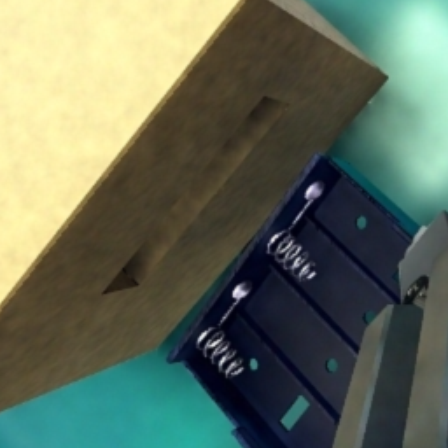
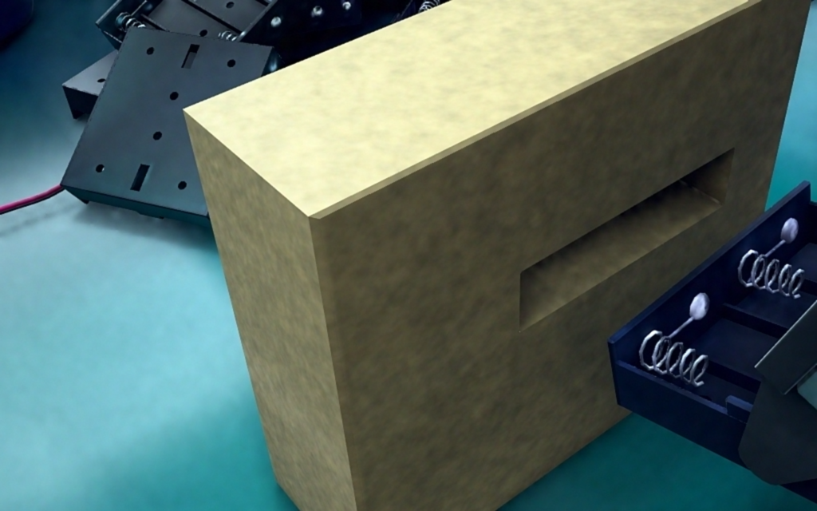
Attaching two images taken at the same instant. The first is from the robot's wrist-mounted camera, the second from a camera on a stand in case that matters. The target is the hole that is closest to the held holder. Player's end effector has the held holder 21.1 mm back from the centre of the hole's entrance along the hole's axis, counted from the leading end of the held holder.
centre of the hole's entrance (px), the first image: [196, 198]
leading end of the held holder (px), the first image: [254, 258]
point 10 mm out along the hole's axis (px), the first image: [224, 226]
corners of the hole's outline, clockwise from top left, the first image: [264, 95], [290, 103], [138, 285], [100, 295]
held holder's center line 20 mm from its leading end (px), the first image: [308, 315]
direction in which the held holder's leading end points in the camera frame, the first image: [-0.68, -0.62, 0.39]
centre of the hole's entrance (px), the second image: [631, 235]
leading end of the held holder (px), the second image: [712, 284]
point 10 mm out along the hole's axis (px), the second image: [668, 258]
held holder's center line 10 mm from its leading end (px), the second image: [757, 300]
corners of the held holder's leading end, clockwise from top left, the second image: [602, 337], [801, 178], [802, 241], [613, 403]
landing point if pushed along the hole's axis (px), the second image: [631, 234]
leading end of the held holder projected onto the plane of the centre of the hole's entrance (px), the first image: [195, 198]
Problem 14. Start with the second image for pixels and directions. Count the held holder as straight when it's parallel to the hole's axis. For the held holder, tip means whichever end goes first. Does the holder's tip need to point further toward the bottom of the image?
No
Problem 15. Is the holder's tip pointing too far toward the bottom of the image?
Yes
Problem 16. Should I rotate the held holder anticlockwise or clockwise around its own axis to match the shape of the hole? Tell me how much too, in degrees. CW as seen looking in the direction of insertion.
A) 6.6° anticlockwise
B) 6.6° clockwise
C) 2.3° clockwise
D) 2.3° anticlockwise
C
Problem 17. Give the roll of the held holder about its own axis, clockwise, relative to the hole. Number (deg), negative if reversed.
-2.3
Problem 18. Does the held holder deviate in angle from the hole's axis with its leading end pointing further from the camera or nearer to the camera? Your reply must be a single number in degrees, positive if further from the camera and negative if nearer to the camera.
6.6
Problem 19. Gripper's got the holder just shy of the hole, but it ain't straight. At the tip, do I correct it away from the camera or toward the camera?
Toward
